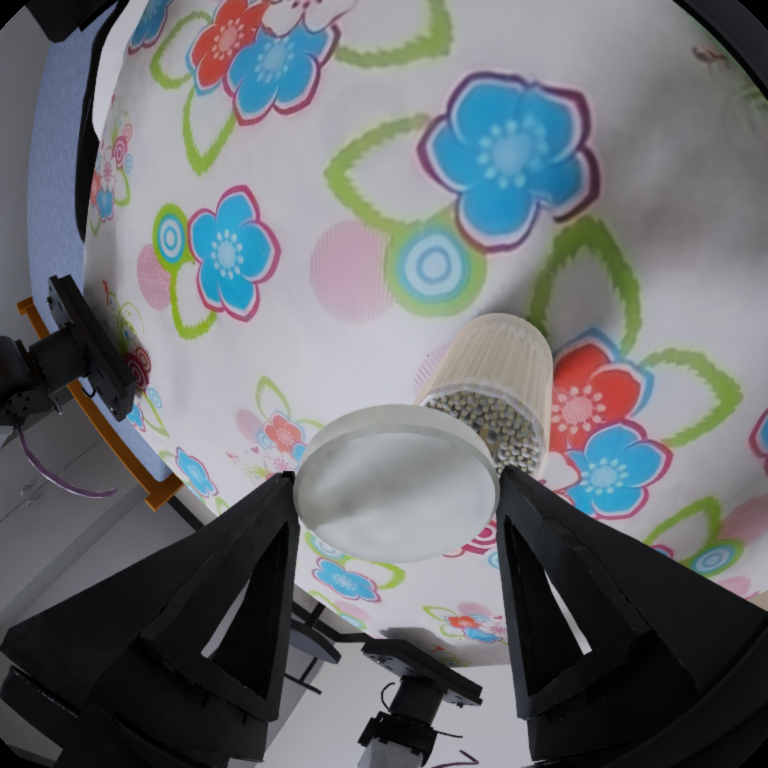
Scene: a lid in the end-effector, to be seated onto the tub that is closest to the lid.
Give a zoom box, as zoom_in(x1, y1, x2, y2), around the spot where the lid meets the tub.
zoom_in(280, 260, 630, 610)
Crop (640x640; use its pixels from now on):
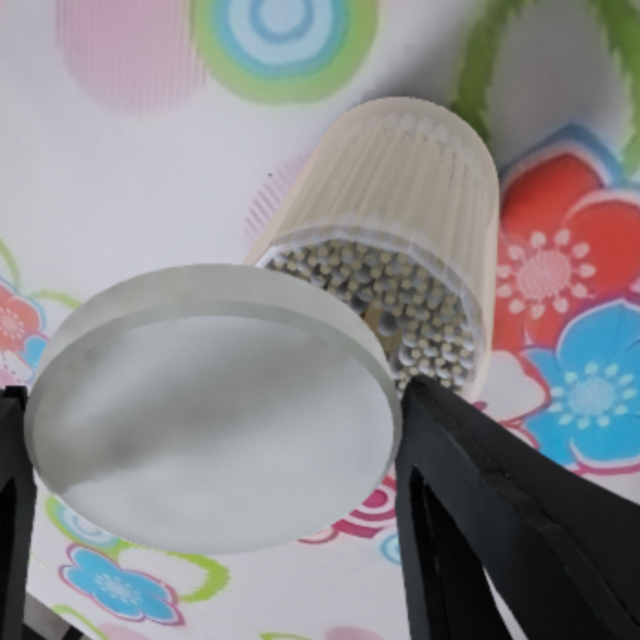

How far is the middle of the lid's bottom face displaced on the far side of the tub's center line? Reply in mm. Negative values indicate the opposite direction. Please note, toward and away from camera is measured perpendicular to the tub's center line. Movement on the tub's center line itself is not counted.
-4.1

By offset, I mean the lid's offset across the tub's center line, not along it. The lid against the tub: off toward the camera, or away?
toward the camera

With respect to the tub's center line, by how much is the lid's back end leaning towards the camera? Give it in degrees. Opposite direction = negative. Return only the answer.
7

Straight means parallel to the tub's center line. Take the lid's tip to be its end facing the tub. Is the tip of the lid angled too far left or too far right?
Too far left

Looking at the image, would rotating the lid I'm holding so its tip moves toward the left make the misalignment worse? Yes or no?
Yes
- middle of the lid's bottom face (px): [214, 414]
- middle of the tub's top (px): [351, 348]
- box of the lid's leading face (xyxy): [35, 263, 390, 517]
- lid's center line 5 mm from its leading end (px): [214, 438]
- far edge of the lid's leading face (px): [180, 516]
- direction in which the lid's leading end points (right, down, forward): [0.01, -0.49, 0.87]
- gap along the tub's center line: 32.0 mm
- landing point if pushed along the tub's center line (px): [278, 298]
